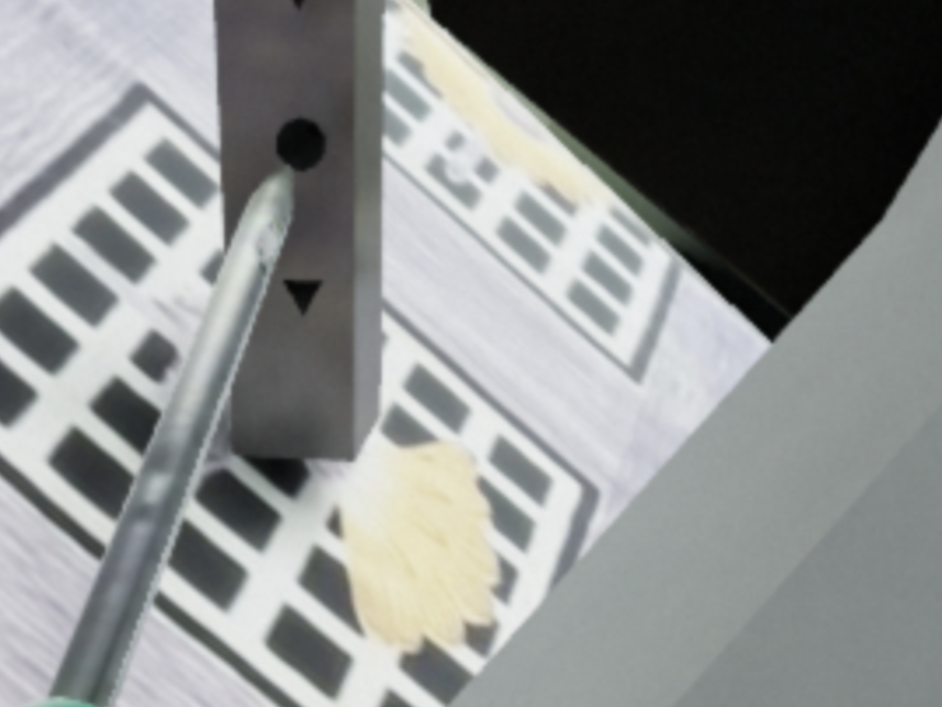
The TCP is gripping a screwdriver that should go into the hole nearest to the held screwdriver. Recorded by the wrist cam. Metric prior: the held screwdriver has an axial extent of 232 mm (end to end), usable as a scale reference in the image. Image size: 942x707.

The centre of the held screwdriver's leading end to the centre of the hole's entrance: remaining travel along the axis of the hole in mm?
4.3 mm
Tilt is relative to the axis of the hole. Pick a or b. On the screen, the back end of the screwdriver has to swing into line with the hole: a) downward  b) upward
b
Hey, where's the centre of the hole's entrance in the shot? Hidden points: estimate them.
(300, 144)
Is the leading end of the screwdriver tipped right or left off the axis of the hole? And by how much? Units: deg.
left, 6°
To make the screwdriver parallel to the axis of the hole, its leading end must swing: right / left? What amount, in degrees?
right, 6°
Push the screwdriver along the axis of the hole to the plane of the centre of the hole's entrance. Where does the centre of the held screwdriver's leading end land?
(292, 163)
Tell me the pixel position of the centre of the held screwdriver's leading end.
(284, 172)
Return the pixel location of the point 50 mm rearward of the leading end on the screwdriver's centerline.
(223, 314)
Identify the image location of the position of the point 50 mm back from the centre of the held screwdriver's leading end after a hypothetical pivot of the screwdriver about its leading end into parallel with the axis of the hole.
(183, 291)
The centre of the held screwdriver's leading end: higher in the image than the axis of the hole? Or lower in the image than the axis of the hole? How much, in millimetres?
lower, 2.7 mm
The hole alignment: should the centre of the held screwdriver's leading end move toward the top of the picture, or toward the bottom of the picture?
up
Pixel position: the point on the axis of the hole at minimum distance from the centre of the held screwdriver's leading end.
(293, 153)
